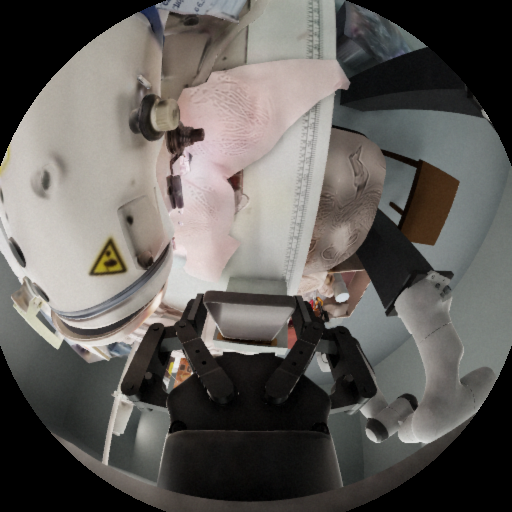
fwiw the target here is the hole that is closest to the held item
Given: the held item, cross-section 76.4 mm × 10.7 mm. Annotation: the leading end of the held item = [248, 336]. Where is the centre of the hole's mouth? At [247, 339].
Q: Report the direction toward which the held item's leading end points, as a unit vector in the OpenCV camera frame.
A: [-0.05, 0.58, 0.81]
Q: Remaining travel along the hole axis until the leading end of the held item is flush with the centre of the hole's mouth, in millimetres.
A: Unclear from this far: about 0 to 13 mm. A closer look would help.
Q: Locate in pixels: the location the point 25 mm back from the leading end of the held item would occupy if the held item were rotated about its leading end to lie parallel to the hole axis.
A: [248, 328]
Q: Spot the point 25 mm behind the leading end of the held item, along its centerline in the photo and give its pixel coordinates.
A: [248, 333]
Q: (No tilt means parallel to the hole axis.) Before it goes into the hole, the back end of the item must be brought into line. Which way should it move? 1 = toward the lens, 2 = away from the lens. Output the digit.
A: 2
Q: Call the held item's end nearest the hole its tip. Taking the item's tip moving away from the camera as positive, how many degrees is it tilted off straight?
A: 16.6°
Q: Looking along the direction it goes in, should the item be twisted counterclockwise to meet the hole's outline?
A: No.
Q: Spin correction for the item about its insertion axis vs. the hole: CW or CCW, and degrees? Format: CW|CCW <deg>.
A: CW 3.4
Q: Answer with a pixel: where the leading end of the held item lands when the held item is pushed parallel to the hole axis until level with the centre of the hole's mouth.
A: [248, 337]
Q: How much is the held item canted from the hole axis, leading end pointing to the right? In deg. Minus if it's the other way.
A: -0.4
